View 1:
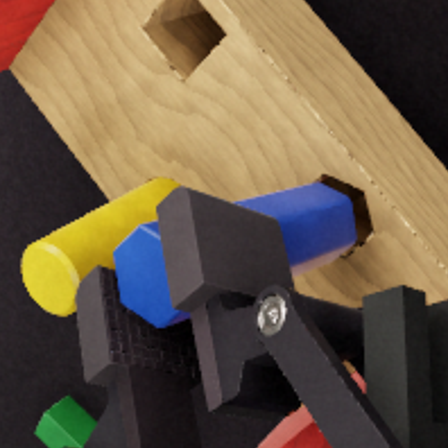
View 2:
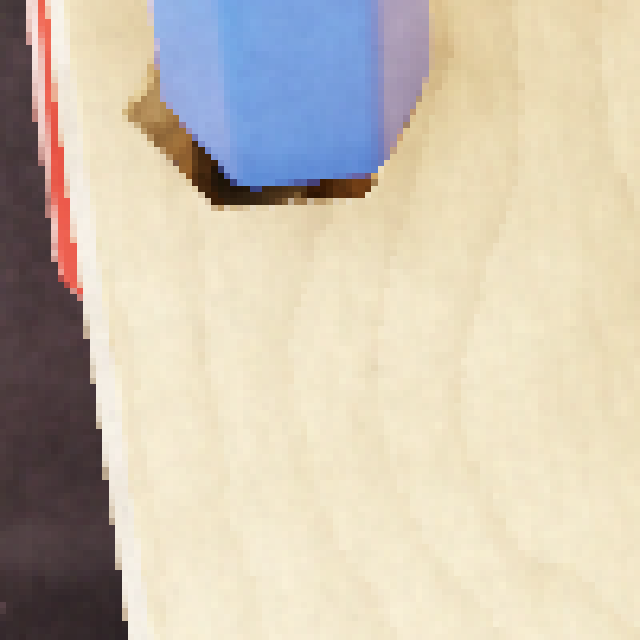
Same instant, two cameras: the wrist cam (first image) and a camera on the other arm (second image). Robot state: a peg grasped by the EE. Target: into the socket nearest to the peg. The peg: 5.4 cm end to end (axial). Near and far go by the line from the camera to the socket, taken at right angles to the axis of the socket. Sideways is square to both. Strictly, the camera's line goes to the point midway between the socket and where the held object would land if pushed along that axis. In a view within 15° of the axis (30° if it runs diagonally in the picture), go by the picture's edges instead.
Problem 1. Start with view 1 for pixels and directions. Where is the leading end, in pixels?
(324, 222)

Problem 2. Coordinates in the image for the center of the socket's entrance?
(334, 216)

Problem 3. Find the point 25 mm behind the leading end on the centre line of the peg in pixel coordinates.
(254, 244)

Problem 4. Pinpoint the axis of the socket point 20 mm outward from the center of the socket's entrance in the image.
(289, 252)

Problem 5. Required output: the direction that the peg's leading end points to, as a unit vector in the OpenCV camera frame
[0.52, -0.11, 0.85]

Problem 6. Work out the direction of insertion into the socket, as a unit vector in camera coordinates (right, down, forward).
[0.45, -0.29, 0.84]

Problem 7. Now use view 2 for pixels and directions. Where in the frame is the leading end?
(296, 80)

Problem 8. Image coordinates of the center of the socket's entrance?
(271, 103)

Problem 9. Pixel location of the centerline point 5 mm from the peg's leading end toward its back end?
(292, 33)

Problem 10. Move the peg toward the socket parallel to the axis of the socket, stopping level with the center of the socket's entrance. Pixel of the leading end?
(296, 106)

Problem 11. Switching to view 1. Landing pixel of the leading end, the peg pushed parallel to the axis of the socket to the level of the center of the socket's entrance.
(329, 218)

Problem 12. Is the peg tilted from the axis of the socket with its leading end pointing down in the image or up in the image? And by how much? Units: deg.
Down, 11°

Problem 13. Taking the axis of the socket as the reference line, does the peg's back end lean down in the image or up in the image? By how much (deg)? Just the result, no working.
Up, 11°

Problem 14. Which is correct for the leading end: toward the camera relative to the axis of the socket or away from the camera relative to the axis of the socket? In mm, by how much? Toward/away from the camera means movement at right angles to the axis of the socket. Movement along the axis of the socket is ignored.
Away, 1 mm

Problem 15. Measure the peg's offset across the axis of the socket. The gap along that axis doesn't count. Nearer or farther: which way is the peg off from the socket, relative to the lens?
Farther
